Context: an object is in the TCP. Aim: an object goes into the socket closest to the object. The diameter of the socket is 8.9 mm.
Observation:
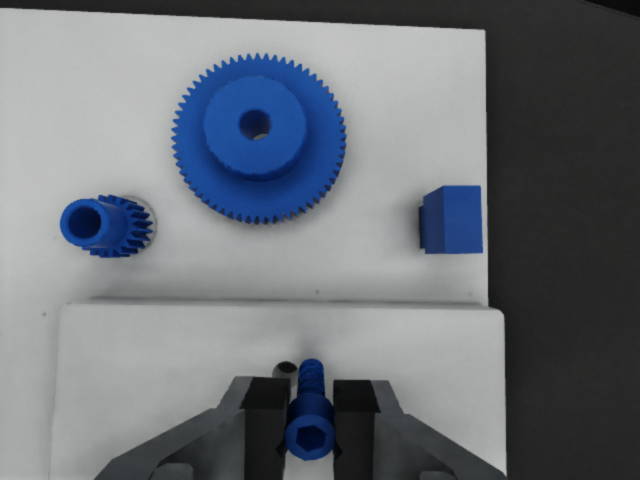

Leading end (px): (311, 368)
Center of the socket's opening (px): (285, 375)
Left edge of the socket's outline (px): (272, 374)
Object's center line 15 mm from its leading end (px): (310, 400)
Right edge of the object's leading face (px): (323, 369)
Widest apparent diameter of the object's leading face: 25 px
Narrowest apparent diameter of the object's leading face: 22 px
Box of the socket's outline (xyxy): [272, 361, 299, 389]
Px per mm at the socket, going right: 3.0
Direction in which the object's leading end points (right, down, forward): [-0.02, -0.17, 0.99]
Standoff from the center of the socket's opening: 2.5 mm
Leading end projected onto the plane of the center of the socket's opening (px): (311, 366)
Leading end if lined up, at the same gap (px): (285, 378)
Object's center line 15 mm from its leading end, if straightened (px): (311, 388)
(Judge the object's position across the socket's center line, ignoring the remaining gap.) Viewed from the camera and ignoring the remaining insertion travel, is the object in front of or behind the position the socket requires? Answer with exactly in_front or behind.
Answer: in_front
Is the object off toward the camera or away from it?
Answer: toward
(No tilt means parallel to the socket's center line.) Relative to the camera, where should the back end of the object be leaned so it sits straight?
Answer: Toward the camera
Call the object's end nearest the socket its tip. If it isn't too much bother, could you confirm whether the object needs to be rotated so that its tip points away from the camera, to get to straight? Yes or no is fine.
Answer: Yes
